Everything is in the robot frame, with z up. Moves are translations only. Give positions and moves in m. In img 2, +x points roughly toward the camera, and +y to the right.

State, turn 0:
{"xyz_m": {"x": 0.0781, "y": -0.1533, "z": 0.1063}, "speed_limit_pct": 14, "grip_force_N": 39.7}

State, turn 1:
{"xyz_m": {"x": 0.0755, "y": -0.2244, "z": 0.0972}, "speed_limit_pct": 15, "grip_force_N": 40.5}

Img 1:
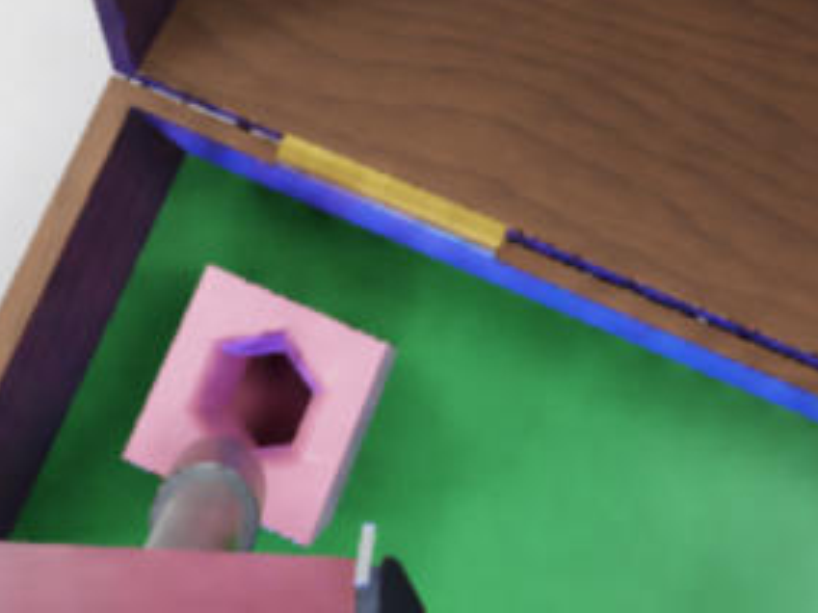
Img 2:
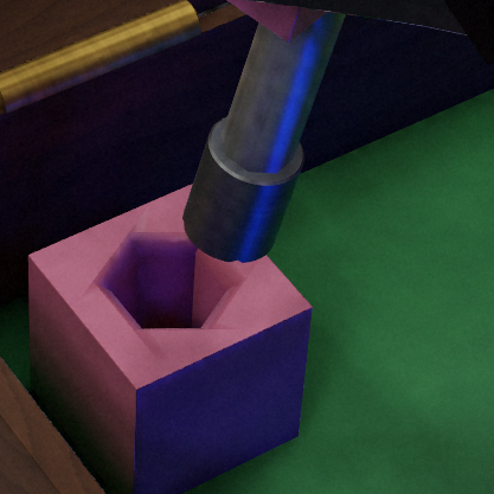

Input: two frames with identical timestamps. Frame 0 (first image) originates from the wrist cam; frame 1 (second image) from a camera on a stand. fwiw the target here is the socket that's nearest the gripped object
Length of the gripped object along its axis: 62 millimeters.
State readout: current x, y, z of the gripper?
{"x": 0.0755, "y": -0.2244, "z": 0.0972}
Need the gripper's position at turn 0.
{"x": 0.0781, "y": -0.1533, "z": 0.1063}
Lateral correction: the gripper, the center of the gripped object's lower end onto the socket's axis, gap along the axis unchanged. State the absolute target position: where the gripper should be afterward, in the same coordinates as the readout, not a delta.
{"x": 0.0686, "y": -0.2304, "z": 0.0972}
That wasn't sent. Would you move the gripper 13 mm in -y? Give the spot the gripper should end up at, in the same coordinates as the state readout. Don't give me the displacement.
{"x": 0.0755, "y": -0.2374, "z": 0.0972}
